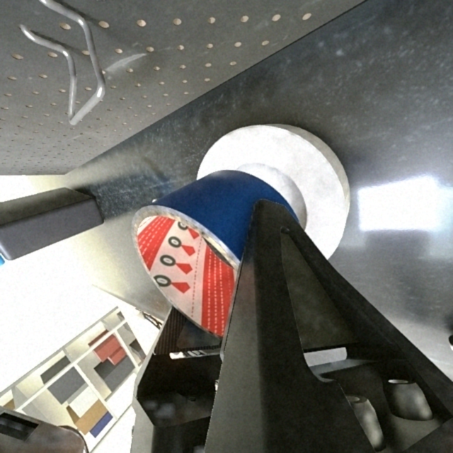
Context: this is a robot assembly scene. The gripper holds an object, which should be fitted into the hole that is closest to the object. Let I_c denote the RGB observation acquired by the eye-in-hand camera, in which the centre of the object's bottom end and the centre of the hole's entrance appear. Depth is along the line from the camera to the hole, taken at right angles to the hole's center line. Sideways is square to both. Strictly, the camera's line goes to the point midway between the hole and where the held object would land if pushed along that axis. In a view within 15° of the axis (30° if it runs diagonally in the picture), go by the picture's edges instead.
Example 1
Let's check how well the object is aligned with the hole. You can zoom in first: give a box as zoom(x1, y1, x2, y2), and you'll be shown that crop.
zoom(120, 120, 390, 390)
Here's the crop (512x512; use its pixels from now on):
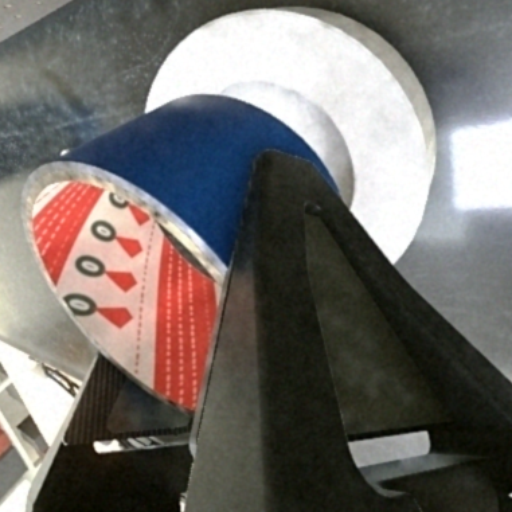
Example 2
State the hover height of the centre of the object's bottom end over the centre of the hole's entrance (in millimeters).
42.2 mm
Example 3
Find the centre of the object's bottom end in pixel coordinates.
x=224, y=213
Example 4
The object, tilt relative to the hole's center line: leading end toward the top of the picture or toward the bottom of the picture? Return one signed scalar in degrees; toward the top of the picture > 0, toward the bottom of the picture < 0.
+3
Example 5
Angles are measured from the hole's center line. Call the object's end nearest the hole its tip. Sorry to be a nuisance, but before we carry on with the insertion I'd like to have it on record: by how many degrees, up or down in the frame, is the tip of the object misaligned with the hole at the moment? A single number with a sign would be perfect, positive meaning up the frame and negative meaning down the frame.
+3°
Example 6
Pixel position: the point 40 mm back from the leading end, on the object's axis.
x=149, y=288
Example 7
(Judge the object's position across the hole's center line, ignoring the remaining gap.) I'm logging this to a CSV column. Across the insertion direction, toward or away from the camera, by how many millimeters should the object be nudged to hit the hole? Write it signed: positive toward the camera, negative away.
-9.5
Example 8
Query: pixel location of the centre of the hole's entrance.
x=255, y=176
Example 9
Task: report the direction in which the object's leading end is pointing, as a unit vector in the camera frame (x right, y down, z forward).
[0.56, -0.49, 0.67]
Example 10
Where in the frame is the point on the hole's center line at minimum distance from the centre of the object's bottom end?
x=203, y=218
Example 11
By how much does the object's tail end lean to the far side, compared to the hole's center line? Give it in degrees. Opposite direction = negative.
+4
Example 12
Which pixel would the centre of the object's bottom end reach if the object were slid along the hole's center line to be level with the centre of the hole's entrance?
x=274, y=170
